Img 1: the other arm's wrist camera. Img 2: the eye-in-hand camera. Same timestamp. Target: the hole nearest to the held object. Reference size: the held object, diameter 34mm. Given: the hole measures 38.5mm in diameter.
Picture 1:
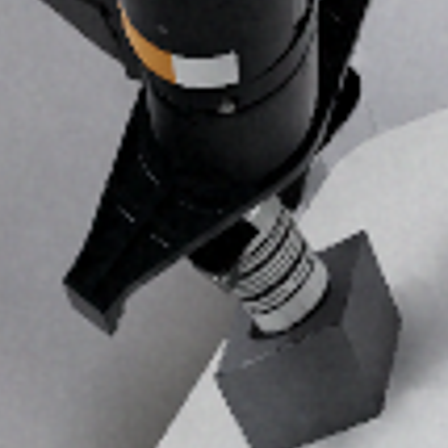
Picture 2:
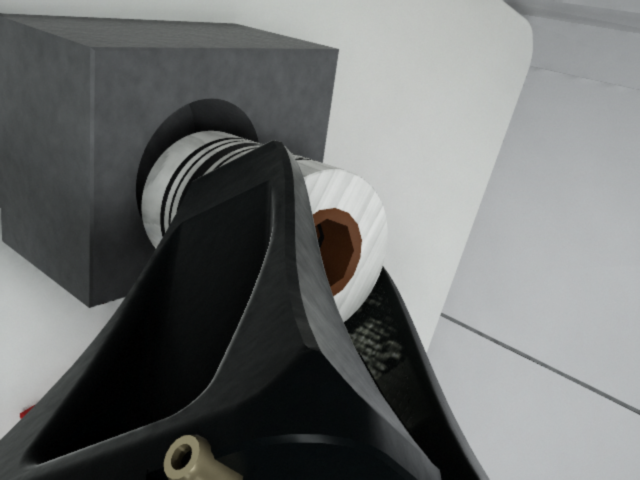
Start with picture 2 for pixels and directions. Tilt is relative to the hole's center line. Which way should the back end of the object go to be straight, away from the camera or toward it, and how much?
Away from the camera, 12 degrees.
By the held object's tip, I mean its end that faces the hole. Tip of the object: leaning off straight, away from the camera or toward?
Away
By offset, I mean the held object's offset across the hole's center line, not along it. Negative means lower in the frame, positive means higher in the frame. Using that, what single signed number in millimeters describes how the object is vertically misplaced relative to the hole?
-5.0 mm
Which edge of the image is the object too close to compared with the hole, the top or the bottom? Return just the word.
bottom
